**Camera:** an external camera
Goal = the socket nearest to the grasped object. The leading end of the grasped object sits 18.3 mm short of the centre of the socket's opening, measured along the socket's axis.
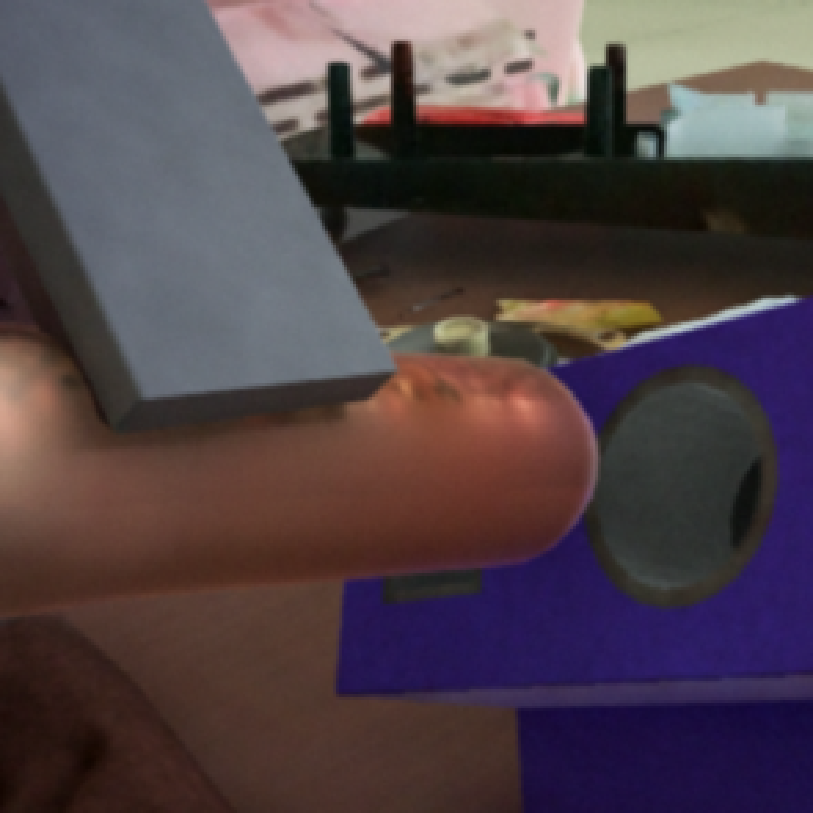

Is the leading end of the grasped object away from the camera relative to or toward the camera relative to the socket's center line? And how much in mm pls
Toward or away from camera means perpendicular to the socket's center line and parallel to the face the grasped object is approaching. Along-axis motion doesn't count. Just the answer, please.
toward, 0.1 mm

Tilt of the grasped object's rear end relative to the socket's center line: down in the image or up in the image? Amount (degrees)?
down, 11 degrees

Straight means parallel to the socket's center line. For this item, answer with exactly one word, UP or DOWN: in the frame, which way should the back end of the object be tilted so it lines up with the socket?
UP

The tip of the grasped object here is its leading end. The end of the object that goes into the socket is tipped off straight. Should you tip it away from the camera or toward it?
toward

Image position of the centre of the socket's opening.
[674, 483]

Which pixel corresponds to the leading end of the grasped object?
[551, 458]

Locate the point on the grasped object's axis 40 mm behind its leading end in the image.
[164, 473]

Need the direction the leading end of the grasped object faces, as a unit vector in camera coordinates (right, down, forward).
[0.64, 0.04, 0.77]

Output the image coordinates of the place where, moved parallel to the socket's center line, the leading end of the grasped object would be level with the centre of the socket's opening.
[673, 492]

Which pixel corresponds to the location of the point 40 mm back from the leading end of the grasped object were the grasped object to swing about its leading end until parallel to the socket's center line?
[158, 351]
